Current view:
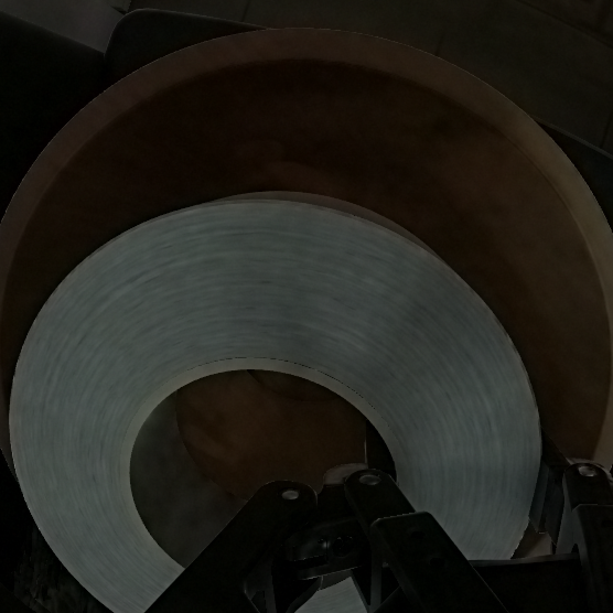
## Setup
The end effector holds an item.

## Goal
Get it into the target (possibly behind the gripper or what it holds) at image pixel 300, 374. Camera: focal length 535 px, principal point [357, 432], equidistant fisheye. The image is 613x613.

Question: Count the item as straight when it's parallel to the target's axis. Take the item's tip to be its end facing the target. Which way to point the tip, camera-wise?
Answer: Away from the camera.

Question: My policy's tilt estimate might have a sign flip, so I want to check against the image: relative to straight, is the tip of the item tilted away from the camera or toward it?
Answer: The tip is tilted toward the camera.

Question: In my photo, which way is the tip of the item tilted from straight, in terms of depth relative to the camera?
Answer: Toward the camera

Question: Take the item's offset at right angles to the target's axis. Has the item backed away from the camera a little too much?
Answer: No

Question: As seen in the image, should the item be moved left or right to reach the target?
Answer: Right

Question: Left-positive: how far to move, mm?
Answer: -4 mm
